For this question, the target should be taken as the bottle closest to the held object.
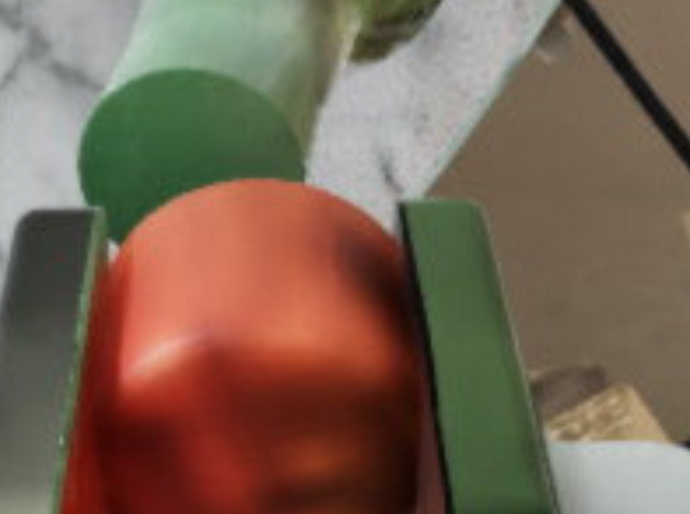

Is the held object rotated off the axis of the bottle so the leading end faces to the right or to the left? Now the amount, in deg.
10° left

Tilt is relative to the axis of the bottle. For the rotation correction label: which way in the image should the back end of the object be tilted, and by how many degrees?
Left, 10°

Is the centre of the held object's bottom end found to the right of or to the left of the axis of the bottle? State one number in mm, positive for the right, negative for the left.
9.0

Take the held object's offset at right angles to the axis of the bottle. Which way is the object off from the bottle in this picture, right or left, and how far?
Right, 9.0 mm

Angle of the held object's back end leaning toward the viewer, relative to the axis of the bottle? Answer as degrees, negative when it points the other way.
-7

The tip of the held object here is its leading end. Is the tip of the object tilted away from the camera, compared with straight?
No

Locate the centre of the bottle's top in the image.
(190,176)

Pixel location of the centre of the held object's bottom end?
(260,309)

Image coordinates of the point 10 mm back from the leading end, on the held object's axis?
(263,392)

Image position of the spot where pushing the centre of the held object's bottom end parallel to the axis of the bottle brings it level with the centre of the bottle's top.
(290,187)

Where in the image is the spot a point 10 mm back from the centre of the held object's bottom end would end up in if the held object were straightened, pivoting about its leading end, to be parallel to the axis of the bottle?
(244,374)

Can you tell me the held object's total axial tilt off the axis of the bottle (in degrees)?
12
